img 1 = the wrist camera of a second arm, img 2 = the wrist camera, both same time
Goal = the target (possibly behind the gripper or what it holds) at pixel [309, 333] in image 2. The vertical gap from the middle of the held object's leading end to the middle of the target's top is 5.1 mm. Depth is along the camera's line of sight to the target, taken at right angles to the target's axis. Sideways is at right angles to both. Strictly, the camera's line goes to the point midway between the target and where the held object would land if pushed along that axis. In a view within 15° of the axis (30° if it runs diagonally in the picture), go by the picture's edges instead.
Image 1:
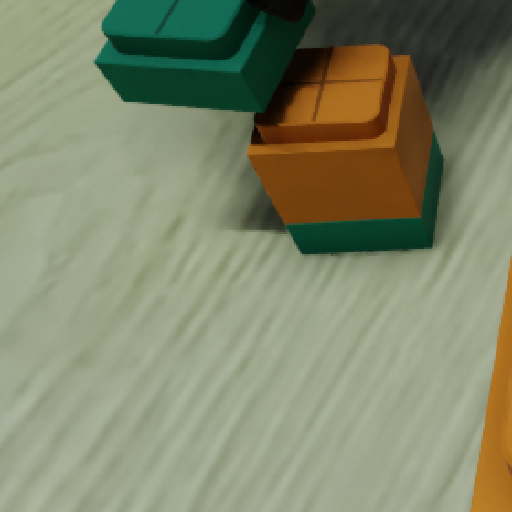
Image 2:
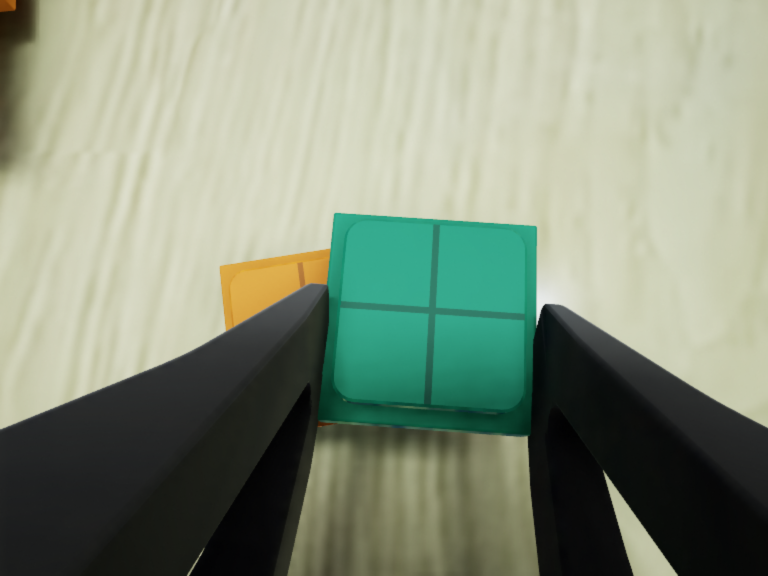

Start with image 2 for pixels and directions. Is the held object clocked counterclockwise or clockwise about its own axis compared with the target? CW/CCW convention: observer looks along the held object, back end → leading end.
clockwise
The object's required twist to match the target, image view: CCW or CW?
CCW
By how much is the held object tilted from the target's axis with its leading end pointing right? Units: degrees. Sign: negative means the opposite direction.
-1.8
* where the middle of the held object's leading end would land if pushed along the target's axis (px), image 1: (233, 77)
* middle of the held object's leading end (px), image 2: (425, 330)
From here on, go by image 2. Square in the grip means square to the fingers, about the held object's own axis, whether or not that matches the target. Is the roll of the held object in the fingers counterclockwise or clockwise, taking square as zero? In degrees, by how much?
counterclockwise, 1.2°
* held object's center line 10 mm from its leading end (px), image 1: (195, 11)
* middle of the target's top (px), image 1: (322, 82)
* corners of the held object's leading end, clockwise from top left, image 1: (184, 2), (316, 10), (263, 113), (123, 102)
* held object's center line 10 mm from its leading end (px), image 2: (430, 317)
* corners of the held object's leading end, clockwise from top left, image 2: (338, 233), (523, 245), (521, 437), (320, 422)
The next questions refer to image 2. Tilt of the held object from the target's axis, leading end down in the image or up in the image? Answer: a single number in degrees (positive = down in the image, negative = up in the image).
4.3
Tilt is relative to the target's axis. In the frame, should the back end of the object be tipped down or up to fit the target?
down
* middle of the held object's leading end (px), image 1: (222, 55)
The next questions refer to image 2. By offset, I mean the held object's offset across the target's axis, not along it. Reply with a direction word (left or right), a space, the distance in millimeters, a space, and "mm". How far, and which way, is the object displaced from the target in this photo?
right 20.1 mm
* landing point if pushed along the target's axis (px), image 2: (424, 333)
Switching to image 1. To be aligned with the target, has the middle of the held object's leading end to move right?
yes
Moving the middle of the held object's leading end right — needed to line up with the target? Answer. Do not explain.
yes
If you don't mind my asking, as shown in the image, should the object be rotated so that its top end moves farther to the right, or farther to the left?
Its top end should move 3.8° farther to the right.
